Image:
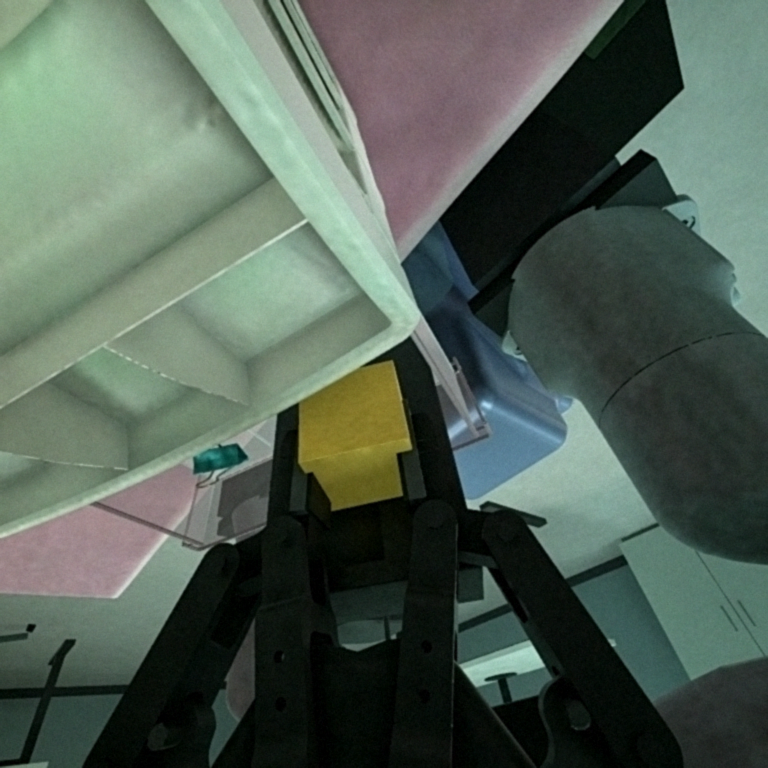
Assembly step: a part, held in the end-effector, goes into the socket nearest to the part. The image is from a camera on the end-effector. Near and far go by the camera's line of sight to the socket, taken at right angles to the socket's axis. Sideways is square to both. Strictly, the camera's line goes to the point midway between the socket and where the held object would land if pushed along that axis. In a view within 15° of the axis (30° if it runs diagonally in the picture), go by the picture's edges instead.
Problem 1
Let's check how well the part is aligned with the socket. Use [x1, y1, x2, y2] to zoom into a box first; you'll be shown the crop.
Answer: [200, 300, 570, 670]
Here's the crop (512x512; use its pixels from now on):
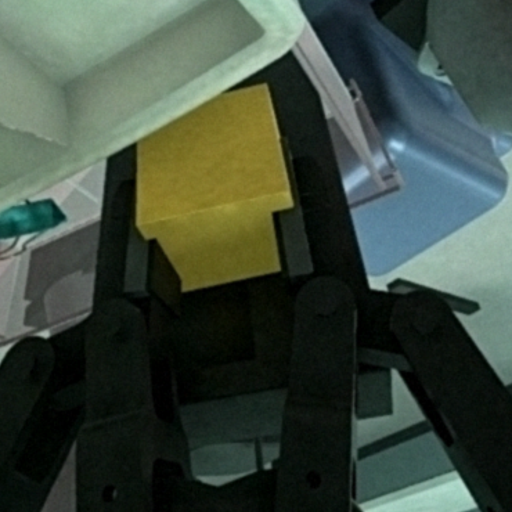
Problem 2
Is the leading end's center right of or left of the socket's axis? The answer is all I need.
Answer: Right
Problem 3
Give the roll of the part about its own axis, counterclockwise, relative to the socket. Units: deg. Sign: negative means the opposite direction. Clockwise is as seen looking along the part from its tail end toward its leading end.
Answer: 1.7
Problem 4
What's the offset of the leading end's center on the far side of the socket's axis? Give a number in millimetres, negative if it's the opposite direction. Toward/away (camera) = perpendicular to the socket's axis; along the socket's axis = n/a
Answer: 11.3
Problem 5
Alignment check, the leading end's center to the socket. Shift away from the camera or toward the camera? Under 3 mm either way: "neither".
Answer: Toward
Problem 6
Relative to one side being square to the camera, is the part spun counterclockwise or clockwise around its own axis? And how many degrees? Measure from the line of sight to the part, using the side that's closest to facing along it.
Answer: 12.6 degrees clockwise
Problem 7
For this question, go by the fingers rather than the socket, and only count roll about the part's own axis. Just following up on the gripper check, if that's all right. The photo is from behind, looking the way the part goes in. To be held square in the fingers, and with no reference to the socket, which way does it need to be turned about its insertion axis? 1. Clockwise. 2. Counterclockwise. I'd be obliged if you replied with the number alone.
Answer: 1
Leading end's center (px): (237, 223)
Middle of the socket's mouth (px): (181, 300)
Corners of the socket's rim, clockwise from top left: (120, 252), (242, 228), (255, 358), (111, 384)
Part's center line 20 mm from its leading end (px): (220, 183)
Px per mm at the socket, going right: 3.8
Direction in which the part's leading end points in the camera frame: [0.19, 0.65, 0.73]
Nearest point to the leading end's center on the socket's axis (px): (179, 296)
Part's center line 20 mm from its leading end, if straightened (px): (220, 183)
